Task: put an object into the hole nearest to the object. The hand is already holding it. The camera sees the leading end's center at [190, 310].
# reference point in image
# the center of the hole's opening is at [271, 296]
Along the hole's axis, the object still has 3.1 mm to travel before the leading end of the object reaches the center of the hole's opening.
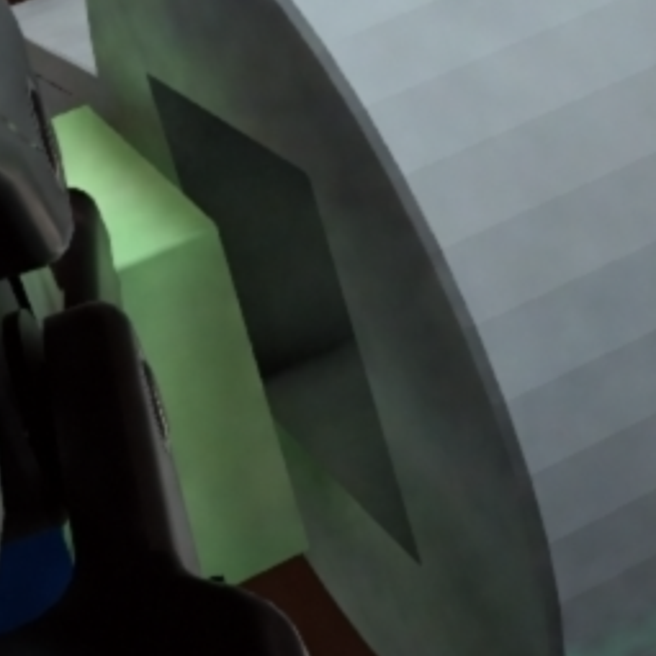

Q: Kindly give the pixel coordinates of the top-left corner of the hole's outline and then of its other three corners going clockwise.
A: [145, 71], [308, 173], [422, 568], [243, 388]

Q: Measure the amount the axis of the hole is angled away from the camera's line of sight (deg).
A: 74.5

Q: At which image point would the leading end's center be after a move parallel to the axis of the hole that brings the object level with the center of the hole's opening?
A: [220, 297]

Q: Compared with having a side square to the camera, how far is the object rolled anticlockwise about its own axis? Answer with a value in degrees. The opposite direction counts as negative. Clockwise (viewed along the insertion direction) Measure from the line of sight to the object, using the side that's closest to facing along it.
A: -31.5

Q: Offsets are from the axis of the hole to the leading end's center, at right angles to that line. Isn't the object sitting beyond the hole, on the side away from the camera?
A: Yes

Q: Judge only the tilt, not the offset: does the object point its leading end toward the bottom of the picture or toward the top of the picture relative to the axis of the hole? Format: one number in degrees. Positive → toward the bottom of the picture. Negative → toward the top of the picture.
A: 0.1

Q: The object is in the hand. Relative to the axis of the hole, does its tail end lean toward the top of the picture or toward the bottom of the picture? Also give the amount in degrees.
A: 0.1 degrees up

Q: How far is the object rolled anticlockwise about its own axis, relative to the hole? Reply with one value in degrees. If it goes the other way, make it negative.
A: -3.6

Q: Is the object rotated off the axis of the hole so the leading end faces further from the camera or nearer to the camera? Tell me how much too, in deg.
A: 0.4 degrees nearer
